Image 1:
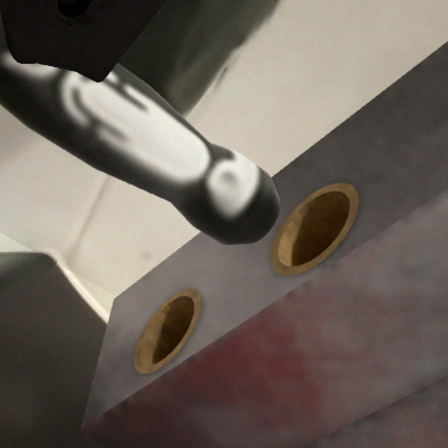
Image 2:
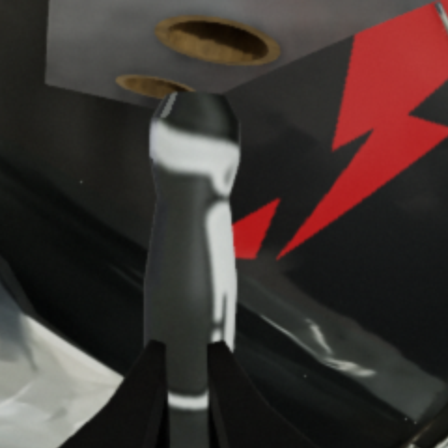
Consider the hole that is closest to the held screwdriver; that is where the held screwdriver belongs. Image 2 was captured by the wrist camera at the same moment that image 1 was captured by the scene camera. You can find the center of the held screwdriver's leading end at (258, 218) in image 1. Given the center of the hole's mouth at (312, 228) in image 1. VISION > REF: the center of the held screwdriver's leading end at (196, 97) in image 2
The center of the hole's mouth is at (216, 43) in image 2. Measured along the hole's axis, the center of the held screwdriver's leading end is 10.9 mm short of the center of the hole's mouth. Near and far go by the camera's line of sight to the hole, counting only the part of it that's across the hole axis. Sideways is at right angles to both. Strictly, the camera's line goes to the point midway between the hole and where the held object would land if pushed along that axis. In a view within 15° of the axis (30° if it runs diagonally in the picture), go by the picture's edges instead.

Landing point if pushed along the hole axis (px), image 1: (289, 244)
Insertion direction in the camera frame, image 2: [0.18, -0.98, 0.05]
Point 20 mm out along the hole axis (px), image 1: (255, 177)
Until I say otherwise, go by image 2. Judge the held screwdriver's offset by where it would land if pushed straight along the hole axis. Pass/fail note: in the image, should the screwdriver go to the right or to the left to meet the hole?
To the right
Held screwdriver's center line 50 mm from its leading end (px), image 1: (88, 104)
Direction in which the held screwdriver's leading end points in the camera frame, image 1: [0.75, 0.47, 0.47]
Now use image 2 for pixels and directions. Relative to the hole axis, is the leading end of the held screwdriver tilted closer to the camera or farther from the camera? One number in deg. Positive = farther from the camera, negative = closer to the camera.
-4
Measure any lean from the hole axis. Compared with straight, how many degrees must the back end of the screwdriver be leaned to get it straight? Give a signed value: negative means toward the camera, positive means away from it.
-4°
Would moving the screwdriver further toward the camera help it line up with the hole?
Yes
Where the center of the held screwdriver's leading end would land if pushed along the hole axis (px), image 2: (205, 51)
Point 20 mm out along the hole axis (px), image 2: (199, 133)
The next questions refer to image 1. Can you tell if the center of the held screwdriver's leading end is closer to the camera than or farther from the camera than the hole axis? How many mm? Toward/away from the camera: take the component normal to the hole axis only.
Farther, 3.3 mm
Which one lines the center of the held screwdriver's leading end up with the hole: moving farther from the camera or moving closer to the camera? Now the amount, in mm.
Closer, 3.3 mm
